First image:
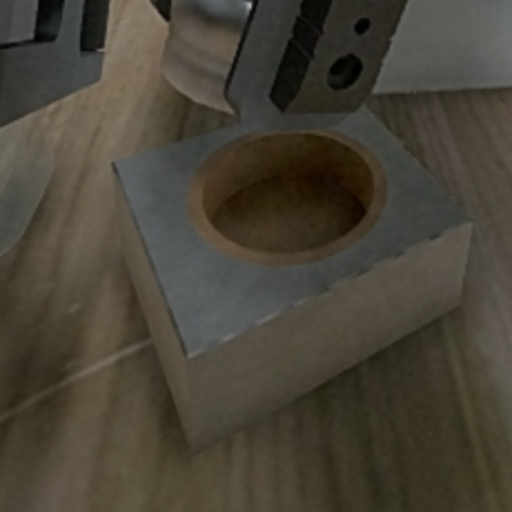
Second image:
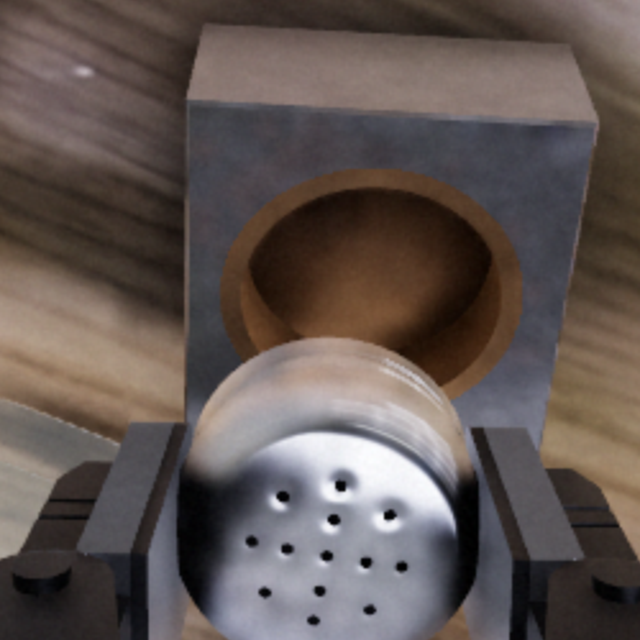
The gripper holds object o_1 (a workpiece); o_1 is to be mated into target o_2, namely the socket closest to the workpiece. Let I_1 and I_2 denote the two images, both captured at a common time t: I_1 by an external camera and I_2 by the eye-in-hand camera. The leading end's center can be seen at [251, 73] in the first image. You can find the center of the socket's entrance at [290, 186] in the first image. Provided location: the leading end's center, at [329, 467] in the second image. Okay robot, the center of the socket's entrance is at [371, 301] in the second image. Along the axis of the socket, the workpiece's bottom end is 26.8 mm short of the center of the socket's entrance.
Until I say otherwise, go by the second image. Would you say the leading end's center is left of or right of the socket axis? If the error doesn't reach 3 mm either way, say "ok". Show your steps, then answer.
Leading end at [329, 467], socket at [371, 301]
Gap along the axis ≈ 26.8 mm
Pushed straight in, it lands at [330, 336]
Its miss has a component of 41.1 px left
Scale that way ≈ 7.32 px/mm
Offset = 41.1 / 7.32 = 5.6 mm
Answer: Left
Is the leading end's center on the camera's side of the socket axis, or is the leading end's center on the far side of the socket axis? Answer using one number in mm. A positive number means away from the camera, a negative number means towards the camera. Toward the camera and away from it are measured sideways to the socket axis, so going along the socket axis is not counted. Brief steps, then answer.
The second image: leading end at [329, 467], socket at [371, 301]
The first image: leading end at [251, 73], socket at [290, 186]
Let g be the gap along the axis, d the offset away from the second image's camera, and s the offset to the right in the second image
s ≈ -5.6 mm
In the second image it looks 19.7 mm out along the axis: 0.56 g + 0.83 d + 0.02 s = 19.7
In the first image it looks 21.1 mm out along the axis: 0.74 g - 0.33 d - 0.59 s = 21.1
Solving: g = 26.7 mm, d = 5.9 mm
Answer: 5.9
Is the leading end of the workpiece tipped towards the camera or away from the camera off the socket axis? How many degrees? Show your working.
Leading end at [329, 467]
20 mm back along its center line: [327, 553]
If it were straight, that would be at [328, 593]
The difference has a component of 35.2 px towards the camera
At about 6.85 px/mm, that's 35.2 / 6.85 = 5.1 mm
Its tail end leans asin(5.1 / 20) = 15° that way, so its leading end points away from the camera
Answer: Away, 15°
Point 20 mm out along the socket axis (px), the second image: [374, 393]
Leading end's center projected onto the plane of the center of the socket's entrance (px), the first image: [252, 181]
